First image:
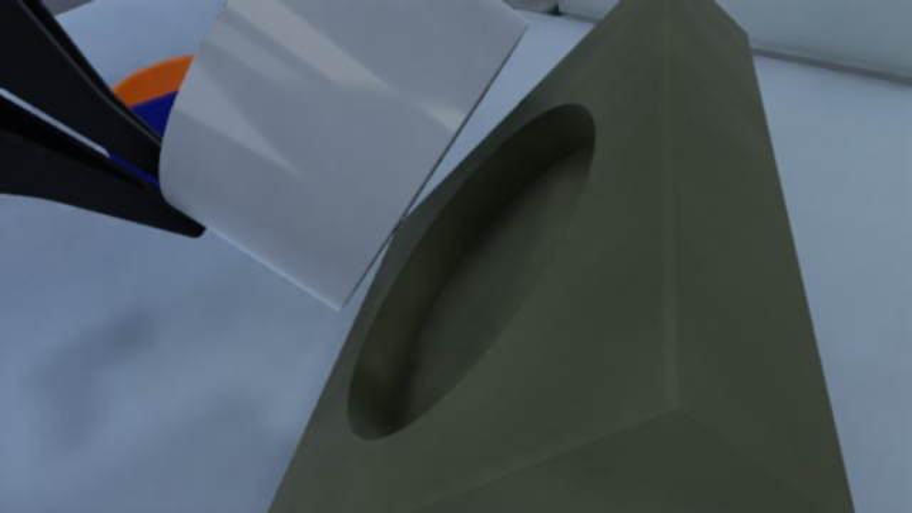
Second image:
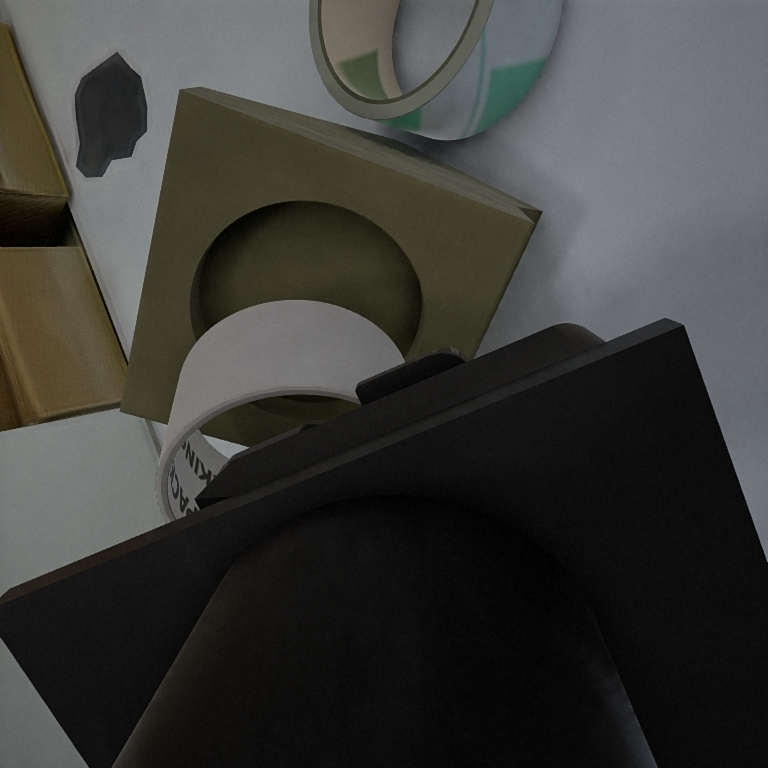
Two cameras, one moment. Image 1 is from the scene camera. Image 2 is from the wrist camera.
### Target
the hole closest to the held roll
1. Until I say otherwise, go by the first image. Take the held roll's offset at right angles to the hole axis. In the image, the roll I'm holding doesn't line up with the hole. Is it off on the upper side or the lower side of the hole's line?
upper
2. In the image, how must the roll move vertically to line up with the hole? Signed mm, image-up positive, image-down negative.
-14.0 mm
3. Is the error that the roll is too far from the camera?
Yes
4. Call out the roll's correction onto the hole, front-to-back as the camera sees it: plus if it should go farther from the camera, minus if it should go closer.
-22.9 mm
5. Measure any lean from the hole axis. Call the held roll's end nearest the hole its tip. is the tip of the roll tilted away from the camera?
no
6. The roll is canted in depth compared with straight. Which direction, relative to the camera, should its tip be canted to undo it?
Away from the camera
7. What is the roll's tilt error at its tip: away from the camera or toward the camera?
The tip is off by 10.4° toward the camera.
